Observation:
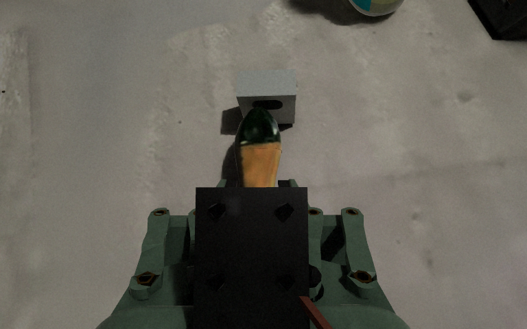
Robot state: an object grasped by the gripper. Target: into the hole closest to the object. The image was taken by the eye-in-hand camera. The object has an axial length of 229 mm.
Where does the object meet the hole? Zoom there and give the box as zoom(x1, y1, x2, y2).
zoom(170, 70, 330, 230)
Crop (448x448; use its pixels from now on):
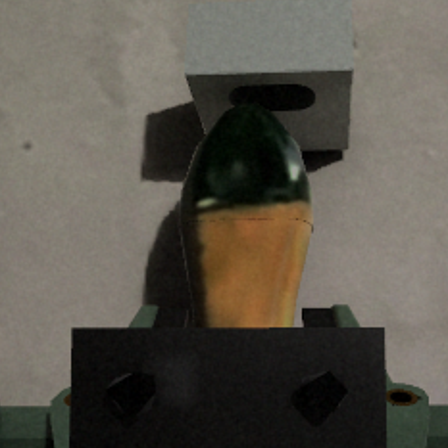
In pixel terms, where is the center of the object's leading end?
[248, 103]
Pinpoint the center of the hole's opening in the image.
[272, 98]
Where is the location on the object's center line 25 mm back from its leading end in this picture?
[246, 178]
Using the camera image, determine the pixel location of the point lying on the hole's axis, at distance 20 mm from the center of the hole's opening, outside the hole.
[270, 159]
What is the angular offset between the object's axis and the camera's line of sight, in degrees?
56
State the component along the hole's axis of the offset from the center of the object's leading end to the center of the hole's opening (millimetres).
1
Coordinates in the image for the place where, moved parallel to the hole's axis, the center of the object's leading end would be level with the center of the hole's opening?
[248, 100]
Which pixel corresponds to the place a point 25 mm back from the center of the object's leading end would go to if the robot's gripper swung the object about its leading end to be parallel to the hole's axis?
[246, 180]
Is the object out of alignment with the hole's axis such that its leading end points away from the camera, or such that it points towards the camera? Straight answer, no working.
Away
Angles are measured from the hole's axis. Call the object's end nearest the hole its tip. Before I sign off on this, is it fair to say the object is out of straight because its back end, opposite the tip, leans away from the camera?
No
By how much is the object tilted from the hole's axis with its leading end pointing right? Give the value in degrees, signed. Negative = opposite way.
-1
